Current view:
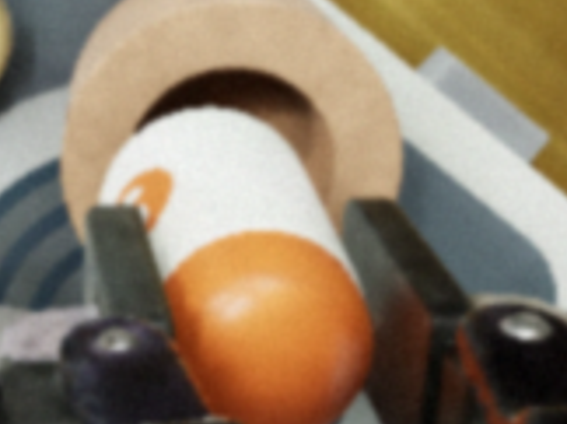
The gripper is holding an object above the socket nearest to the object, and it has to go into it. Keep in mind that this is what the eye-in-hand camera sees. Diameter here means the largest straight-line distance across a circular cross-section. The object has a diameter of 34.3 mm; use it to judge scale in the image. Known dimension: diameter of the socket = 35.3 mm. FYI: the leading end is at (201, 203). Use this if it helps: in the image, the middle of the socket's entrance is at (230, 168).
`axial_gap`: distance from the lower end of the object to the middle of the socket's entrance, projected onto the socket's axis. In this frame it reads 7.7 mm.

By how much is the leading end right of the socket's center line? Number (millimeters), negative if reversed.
-6.1
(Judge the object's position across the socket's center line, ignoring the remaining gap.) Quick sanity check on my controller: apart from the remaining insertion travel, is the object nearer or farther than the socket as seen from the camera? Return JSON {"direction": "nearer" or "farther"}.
{"direction": "farther"}
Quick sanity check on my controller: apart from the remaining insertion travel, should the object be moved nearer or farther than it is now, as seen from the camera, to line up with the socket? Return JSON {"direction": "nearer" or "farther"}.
{"direction": "nearer"}
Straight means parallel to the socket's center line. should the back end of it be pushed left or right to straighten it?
left
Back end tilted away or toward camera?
away
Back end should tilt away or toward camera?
toward
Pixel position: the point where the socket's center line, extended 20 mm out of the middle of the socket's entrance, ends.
(242, 207)
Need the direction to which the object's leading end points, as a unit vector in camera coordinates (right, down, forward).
[-0.03, -0.33, 0.94]
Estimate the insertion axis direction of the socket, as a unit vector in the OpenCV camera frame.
[0.06, -0.29, 0.95]
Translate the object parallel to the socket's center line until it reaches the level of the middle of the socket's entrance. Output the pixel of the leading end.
(198, 188)
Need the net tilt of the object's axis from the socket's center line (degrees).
5 degrees
